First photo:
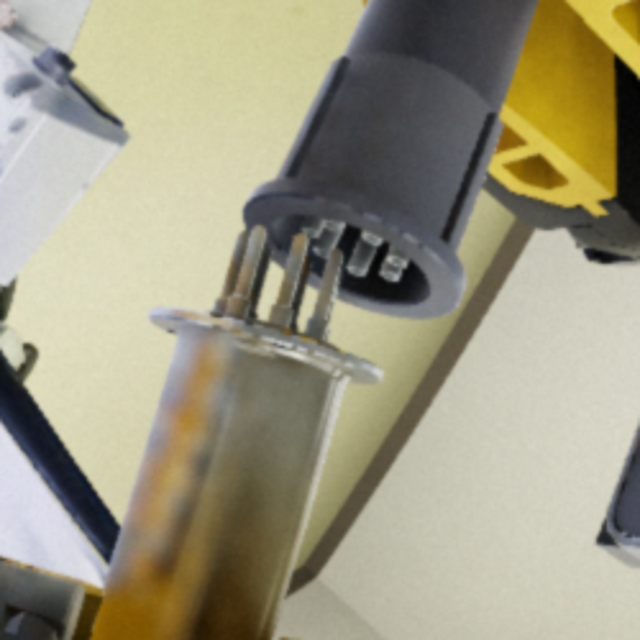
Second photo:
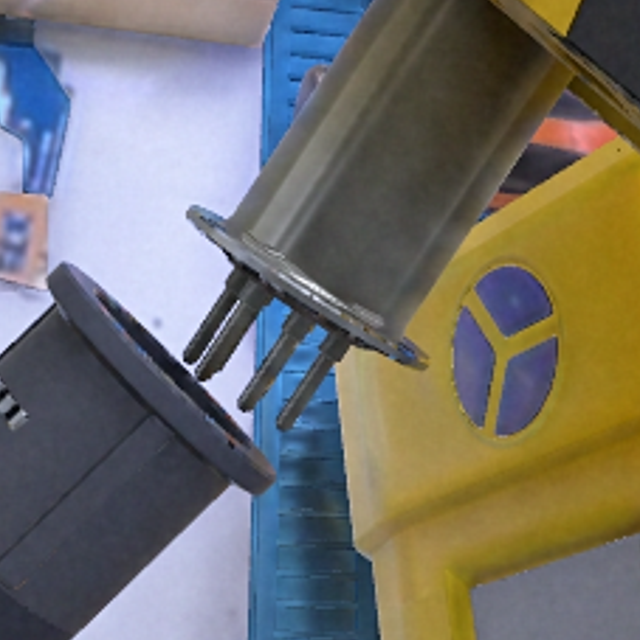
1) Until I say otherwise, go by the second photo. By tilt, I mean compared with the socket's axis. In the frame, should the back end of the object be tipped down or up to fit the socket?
down
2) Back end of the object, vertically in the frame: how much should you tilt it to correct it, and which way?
12°, down
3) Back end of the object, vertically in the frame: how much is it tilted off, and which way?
12°, up
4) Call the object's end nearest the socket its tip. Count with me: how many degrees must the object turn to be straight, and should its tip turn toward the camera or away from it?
6 degrees, toward the camera.
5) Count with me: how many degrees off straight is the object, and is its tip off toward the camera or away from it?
6 degrees, away from the camera.
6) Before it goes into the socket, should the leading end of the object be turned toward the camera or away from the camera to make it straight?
toward
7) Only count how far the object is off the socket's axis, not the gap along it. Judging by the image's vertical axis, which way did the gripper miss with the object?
Down
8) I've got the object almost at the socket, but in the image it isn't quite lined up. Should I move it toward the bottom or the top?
top
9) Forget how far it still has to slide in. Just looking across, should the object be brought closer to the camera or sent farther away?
closer
